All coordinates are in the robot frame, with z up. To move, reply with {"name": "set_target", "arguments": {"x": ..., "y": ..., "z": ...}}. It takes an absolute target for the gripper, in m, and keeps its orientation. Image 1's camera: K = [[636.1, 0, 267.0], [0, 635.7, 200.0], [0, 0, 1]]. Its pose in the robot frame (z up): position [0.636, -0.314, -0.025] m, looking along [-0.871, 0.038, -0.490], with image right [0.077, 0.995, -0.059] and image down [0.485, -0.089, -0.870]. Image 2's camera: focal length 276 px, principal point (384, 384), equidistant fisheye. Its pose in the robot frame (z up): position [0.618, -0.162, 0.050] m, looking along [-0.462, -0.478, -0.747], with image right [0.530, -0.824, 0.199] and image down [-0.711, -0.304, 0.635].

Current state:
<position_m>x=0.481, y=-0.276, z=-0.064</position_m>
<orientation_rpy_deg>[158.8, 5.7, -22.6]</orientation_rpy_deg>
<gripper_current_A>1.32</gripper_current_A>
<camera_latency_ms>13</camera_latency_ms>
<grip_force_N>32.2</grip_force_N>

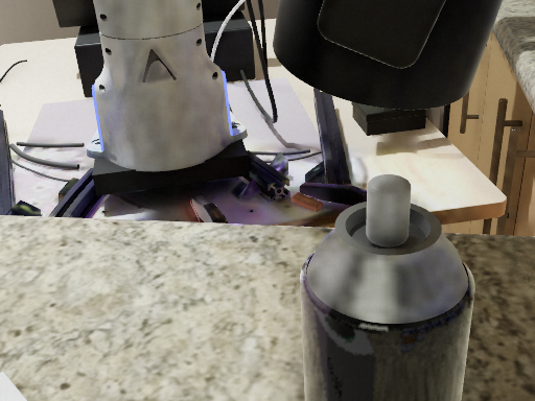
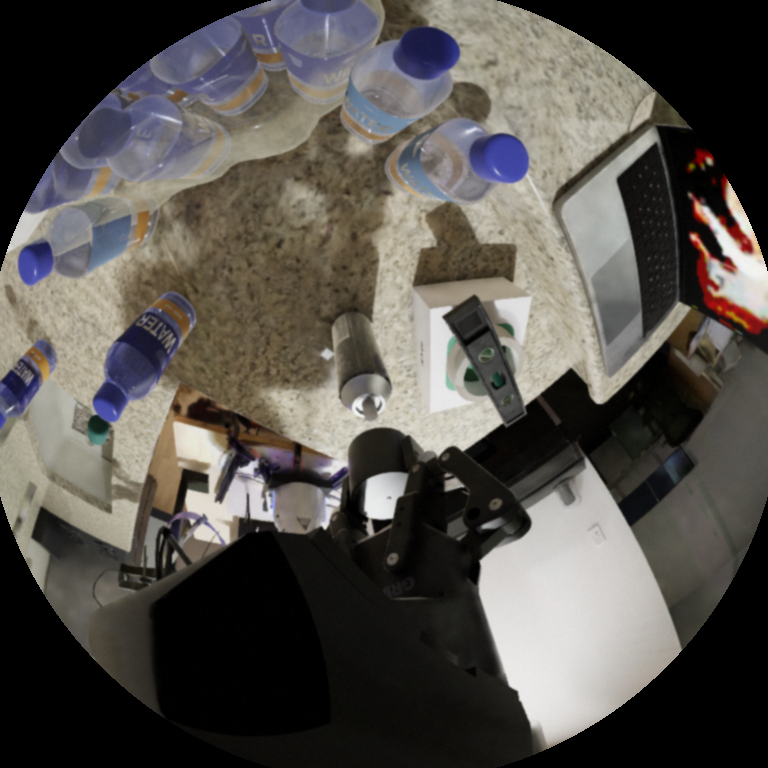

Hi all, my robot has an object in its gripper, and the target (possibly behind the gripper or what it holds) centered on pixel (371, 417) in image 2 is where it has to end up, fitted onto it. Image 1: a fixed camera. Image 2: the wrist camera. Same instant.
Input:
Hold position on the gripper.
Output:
{"name": "set_target", "arguments": {"x": 0.481, "y": -0.276, "z": -0.064}}
